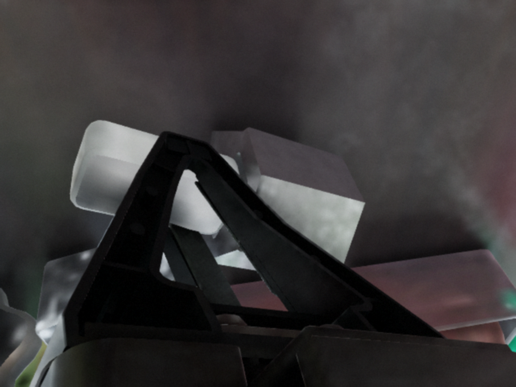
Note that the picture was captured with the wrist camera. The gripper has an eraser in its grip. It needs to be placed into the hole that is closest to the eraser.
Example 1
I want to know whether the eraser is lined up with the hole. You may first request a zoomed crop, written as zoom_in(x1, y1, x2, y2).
zoom_in(0, 60, 310, 370)
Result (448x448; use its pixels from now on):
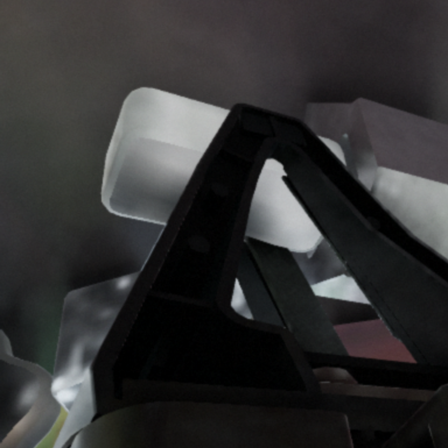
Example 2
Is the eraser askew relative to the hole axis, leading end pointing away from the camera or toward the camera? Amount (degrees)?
0°
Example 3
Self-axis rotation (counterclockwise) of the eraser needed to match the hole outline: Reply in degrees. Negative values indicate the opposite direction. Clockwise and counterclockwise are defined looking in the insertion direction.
1
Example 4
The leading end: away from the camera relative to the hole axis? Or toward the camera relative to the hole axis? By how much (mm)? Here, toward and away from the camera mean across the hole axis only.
Toward, 4.0 mm
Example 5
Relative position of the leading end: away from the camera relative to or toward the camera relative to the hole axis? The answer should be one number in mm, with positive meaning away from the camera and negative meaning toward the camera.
-4.0
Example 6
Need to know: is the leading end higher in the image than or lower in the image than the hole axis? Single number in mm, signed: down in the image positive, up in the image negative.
0.8
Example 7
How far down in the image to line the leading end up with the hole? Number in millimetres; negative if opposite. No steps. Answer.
-0.8
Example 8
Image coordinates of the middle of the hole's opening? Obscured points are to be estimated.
(326, 196)
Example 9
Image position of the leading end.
(331, 201)
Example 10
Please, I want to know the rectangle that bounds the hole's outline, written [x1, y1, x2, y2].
[299, 129, 359, 261]
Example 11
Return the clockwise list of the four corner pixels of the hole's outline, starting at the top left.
(346, 129), (359, 181), (308, 261), (299, 209)
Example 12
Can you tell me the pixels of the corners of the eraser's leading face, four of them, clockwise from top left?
(347, 146), (357, 191), (315, 255), (308, 209)
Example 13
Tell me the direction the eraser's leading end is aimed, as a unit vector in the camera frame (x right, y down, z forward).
[0.87, 0.22, 0.45]
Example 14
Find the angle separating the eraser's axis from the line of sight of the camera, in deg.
67°
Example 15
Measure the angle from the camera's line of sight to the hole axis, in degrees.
67°
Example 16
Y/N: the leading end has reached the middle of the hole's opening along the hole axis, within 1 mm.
Yes
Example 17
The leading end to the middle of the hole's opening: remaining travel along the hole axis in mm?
0.6 mm
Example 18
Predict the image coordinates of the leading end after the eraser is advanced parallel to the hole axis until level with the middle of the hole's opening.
(333, 201)
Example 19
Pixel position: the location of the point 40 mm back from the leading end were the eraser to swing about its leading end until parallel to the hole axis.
(126, 153)
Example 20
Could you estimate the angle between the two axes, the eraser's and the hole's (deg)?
0°
